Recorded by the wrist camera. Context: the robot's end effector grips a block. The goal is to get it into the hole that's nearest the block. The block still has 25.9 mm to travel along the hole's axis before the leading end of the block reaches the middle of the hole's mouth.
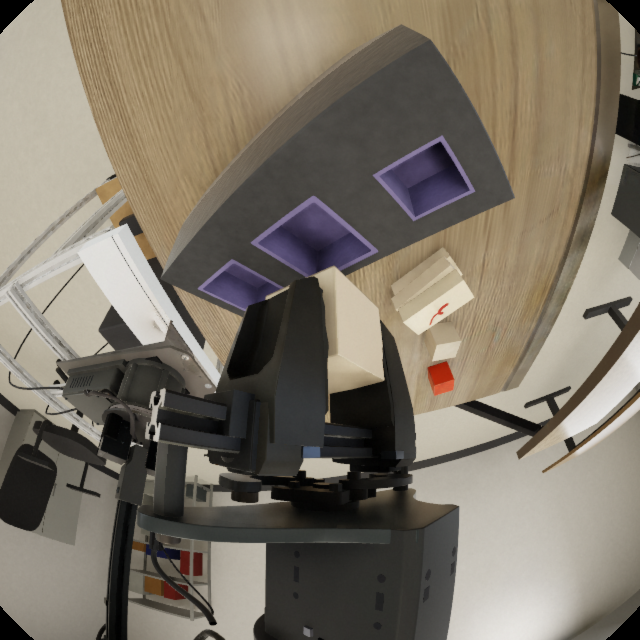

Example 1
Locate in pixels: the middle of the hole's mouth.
[314, 246]
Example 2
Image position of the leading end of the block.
[323, 300]
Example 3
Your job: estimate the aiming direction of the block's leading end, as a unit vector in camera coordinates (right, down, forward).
[-0.01, -0.87, 0.49]
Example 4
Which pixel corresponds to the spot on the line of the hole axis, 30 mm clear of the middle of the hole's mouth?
[310, 310]
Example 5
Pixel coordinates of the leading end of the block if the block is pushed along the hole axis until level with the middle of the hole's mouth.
[326, 246]
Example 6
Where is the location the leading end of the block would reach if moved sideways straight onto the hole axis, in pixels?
[310, 300]
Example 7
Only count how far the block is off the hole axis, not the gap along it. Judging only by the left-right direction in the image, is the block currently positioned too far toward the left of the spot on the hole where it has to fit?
No
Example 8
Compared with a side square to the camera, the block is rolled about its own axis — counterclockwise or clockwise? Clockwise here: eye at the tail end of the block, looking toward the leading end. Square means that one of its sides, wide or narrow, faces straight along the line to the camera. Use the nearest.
counterclockwise
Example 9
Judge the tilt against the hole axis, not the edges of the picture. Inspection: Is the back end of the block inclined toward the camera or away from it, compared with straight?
The back end is inclined 2° toward the camera.
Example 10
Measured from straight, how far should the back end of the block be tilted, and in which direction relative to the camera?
2°, away from the camera
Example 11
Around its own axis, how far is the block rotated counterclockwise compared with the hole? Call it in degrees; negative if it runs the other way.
-8
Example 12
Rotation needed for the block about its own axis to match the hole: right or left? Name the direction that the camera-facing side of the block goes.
left
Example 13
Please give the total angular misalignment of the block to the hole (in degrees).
3°
